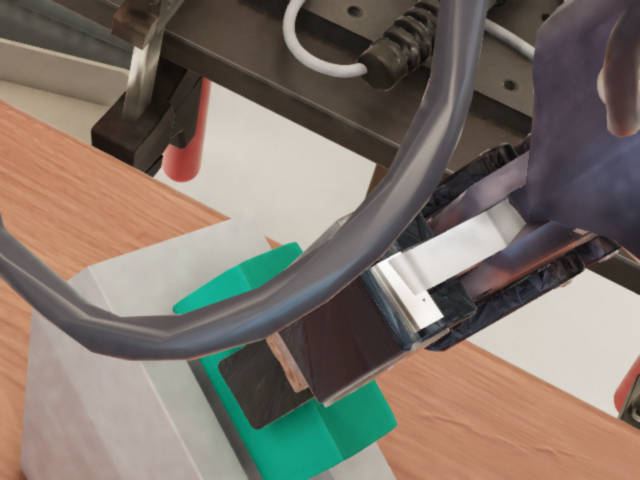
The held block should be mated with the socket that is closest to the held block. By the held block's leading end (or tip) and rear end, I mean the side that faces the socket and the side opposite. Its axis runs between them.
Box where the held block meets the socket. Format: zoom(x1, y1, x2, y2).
zoom(50, 140, 390, 480)
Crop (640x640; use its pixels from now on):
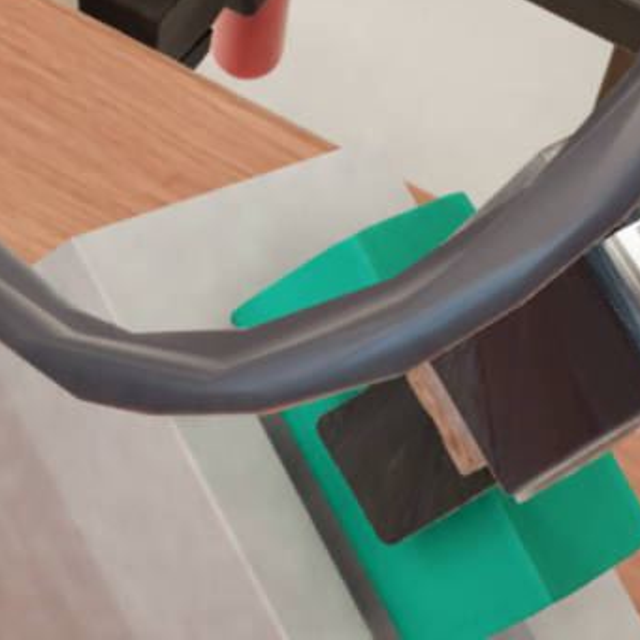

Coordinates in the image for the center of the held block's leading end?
[377, 461]

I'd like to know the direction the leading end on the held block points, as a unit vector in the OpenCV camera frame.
[-0.67, 0.43, 0.60]

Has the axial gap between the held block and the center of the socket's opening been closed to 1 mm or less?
Yes

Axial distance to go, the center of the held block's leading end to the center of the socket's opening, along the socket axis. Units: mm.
0.9 mm

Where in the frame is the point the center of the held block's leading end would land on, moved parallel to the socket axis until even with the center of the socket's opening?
[373, 463]

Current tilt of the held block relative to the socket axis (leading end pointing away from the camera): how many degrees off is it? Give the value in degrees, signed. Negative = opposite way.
+1

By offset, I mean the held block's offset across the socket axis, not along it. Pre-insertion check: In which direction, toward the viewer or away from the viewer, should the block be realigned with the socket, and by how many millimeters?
Toward the viewer, 2.4 mm

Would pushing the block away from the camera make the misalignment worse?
Yes

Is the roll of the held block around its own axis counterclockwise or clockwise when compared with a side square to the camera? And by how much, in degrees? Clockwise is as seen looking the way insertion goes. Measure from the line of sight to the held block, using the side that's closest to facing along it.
2° clockwise

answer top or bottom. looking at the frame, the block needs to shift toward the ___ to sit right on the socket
bottom

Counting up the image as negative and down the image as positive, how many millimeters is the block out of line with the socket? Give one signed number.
-5.2 mm

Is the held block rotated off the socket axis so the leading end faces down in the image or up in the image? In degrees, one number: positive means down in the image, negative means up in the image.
0

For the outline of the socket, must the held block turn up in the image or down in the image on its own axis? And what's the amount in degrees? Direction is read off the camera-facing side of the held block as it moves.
1° up

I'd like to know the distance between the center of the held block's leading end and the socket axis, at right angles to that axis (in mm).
5.7
